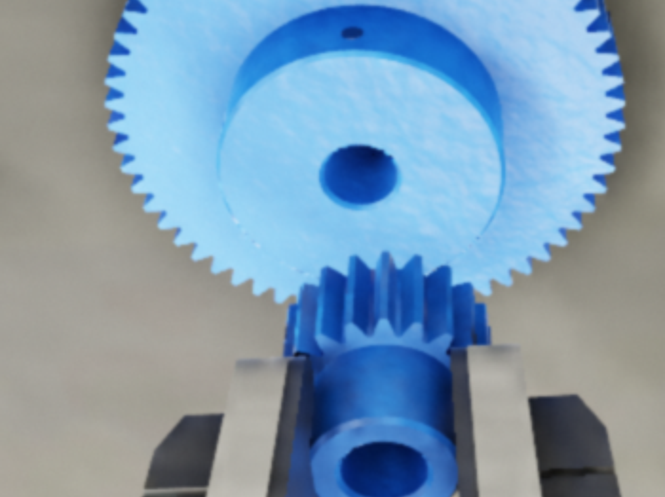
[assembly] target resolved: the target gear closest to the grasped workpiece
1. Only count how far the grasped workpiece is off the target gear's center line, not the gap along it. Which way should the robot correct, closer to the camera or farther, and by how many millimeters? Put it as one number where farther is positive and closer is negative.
-7.4 mm
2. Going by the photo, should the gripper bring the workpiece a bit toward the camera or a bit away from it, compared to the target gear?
A bit toward the camera, 7.4 mm.
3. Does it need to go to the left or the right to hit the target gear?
left
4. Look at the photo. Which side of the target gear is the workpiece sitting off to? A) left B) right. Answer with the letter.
B
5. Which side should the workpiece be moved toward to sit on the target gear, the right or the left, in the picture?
left
